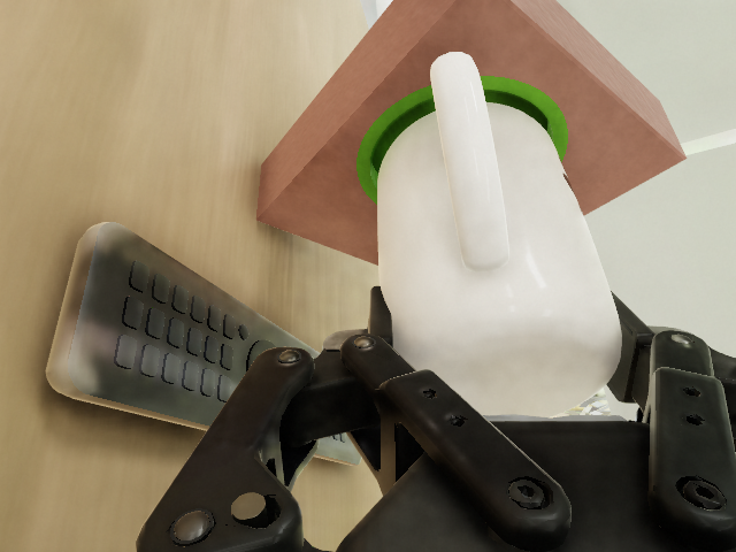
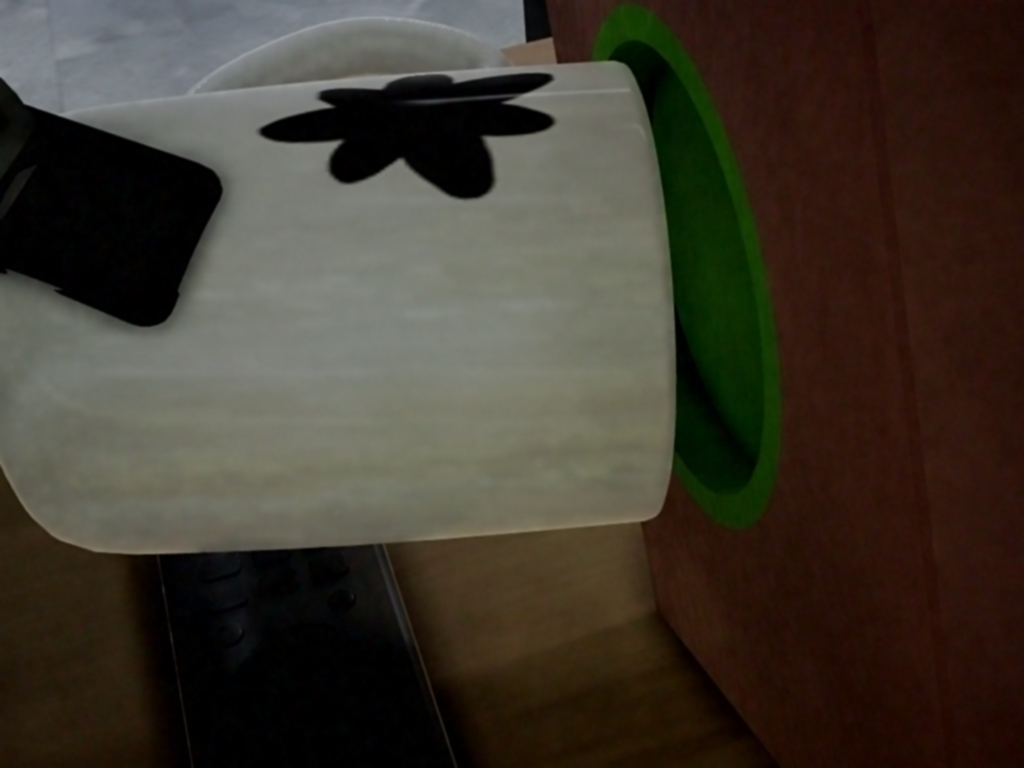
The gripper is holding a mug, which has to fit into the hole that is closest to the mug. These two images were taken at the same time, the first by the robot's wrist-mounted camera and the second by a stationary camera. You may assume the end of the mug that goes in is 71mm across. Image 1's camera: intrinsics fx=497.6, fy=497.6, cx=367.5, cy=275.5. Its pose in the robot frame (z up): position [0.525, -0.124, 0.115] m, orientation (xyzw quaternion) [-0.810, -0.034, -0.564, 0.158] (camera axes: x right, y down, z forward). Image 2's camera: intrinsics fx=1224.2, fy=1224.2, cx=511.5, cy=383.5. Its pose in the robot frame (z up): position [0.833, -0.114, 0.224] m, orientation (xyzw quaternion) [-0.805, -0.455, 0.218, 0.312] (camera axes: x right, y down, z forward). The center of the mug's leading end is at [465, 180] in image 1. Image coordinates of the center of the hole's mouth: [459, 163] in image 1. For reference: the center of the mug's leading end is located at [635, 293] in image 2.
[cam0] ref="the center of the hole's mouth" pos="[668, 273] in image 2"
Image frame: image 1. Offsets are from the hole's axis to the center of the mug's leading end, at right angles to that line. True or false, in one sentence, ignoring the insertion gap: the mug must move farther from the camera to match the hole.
False, it must not move farther from the camera.
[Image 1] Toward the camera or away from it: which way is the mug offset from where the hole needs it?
Away
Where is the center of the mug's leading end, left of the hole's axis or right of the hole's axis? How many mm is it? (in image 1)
1 mm right
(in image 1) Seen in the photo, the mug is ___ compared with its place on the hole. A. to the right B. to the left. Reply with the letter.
A
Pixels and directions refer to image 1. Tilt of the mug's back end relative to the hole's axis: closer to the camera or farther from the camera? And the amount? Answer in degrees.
11° closer
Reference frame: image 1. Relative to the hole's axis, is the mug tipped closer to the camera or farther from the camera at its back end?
Closer
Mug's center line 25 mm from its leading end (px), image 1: [473, 223]
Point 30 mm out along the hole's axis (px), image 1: [469, 223]
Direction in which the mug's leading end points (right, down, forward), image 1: [0.00, -0.75, 0.66]
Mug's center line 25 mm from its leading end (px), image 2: [476, 305]
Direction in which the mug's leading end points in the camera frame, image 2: [1.00, -0.08, 0.04]
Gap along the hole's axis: 7 mm
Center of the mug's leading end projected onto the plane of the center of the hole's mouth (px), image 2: [675, 283]
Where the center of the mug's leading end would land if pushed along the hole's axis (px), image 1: [462, 168]
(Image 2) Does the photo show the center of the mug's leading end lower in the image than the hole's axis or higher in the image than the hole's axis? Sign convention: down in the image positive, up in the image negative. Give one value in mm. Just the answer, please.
2
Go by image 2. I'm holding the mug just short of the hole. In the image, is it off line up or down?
down
